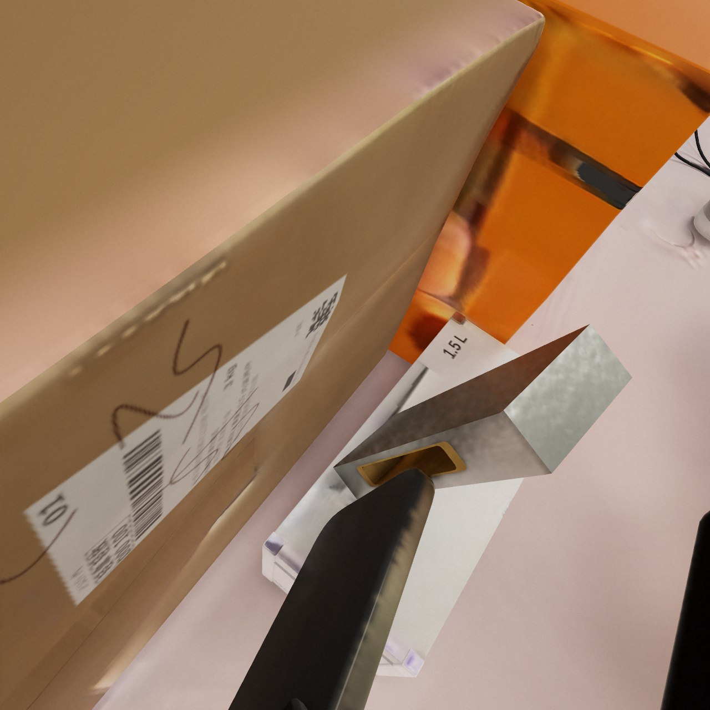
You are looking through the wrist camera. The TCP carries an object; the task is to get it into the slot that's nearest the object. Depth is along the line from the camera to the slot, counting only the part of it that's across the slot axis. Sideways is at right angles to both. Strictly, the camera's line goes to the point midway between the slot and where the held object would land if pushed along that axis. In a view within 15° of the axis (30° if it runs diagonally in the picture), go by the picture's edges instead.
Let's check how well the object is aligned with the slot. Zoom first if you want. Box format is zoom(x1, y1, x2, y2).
zoom(120, 320, 510, 710)
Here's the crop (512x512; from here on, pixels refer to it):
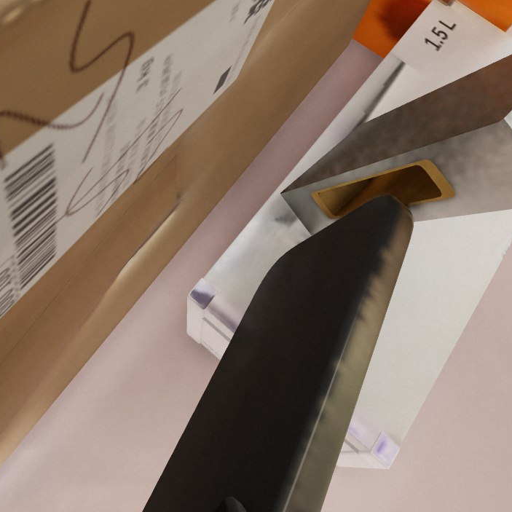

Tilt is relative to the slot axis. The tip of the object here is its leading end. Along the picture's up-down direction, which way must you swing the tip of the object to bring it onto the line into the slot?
Downward

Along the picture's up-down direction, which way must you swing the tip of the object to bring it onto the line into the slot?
Downward

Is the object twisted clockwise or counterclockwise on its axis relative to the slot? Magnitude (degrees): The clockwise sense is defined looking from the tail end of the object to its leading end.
counterclockwise, 1°

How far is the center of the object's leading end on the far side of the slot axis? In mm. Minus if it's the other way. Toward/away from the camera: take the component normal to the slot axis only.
14.4

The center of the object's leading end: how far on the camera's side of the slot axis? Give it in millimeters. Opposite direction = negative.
-14.4

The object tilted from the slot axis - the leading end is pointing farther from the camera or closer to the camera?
farther

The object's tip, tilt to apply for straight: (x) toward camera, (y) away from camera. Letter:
x

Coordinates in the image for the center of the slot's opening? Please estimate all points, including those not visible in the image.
(370, 194)

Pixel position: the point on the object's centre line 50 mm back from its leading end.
(280, 368)

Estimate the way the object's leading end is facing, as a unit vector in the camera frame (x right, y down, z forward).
[0.37, -0.56, 0.74]

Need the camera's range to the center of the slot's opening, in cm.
22.0 cm

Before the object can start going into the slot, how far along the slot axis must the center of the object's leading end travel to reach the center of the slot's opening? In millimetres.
10.7 mm

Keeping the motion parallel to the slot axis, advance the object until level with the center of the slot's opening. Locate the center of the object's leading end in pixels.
(362, 210)
